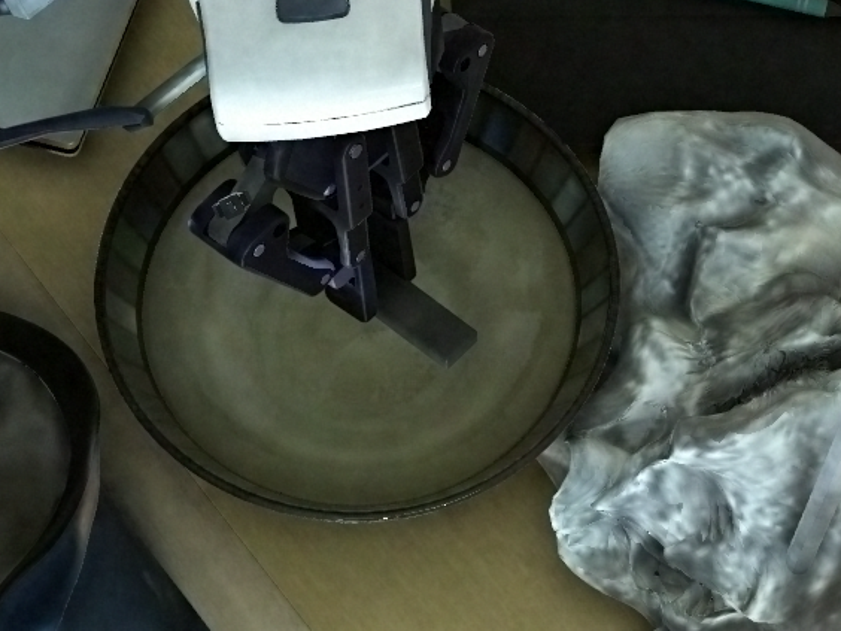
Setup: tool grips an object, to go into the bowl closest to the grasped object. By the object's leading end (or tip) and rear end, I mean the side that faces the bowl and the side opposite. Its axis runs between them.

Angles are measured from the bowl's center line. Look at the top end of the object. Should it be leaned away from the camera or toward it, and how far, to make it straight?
Toward the camera, 7 degrees
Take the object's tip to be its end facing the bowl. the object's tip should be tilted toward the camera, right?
no
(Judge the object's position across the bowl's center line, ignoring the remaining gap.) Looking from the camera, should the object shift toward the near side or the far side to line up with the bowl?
Far side
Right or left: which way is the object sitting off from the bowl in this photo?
right
